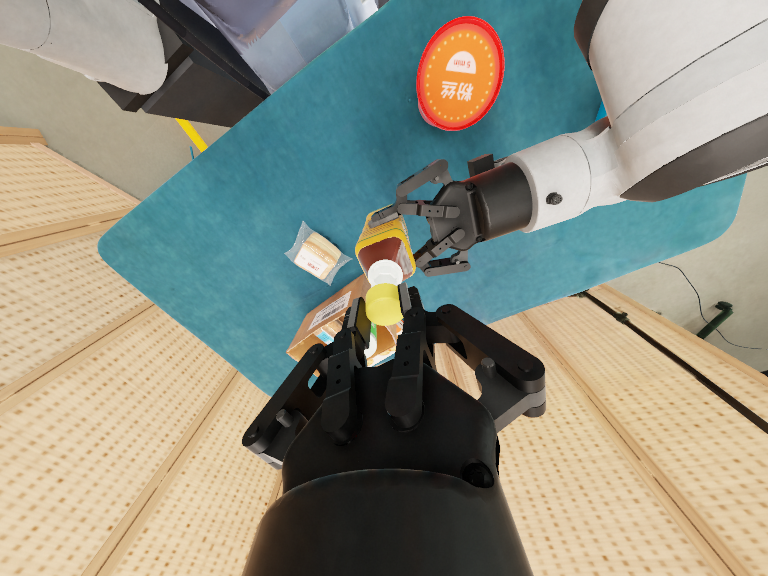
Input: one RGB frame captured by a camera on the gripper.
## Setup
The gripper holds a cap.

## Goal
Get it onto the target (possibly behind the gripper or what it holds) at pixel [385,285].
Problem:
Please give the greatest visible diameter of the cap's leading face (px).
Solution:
38 px
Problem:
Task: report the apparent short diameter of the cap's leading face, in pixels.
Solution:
28 px
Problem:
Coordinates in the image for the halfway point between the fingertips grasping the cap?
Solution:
(383, 304)
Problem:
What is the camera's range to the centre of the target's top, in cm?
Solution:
20.1 cm
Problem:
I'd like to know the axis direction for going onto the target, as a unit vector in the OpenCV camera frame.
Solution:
[0.02, -0.50, 0.86]
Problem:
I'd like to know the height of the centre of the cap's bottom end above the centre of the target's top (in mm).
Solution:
17 mm
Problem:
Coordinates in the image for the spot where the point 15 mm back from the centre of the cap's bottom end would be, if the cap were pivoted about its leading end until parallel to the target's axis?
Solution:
(384, 308)
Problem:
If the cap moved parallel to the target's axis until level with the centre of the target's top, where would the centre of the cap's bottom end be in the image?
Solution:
(385, 287)
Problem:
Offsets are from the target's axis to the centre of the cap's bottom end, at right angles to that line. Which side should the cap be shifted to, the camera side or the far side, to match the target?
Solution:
The camera side, 2 mm.
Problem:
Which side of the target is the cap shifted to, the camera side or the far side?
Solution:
The far side, 2 mm.
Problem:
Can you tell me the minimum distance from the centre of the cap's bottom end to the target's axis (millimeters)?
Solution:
2 mm
